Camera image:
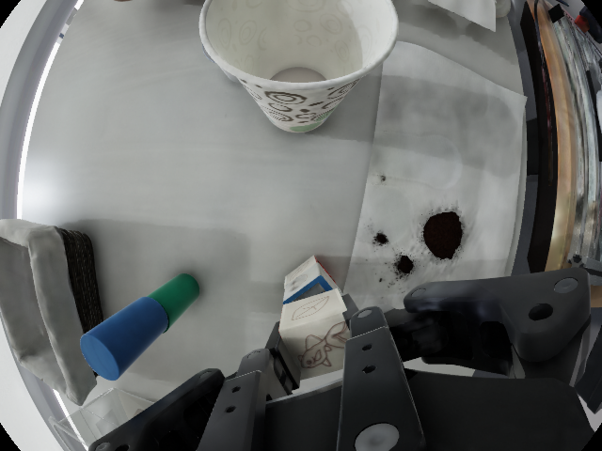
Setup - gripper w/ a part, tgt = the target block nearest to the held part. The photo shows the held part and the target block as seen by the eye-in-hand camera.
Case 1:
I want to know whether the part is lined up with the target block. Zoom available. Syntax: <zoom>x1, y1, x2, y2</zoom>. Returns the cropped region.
<zoom>260, 260, 390, 390</zoom>
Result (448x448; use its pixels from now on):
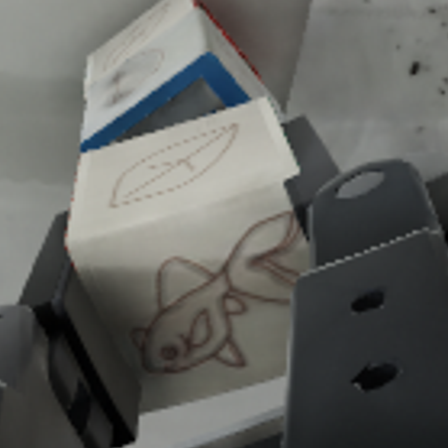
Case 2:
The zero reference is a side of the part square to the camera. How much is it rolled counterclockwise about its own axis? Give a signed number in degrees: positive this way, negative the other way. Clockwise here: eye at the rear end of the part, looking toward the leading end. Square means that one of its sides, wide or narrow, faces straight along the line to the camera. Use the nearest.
10
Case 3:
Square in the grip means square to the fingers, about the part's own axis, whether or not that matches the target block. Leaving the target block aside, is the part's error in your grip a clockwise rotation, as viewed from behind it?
Yes
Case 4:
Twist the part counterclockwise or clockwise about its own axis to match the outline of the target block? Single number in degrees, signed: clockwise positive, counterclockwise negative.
-20
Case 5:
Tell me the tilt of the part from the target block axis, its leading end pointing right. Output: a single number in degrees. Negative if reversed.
1
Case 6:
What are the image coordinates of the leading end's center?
(201,206)
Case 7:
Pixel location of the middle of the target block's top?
(192,159)
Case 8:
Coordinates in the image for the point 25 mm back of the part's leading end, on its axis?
(212,289)
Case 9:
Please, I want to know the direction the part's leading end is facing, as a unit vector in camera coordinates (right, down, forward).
[0.00, -0.08, 1.00]
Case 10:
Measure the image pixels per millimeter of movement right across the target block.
5.6
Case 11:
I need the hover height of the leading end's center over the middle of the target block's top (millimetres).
18 mm
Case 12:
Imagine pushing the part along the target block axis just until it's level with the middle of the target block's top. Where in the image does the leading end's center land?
(193,160)
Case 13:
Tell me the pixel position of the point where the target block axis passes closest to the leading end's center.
(200,205)
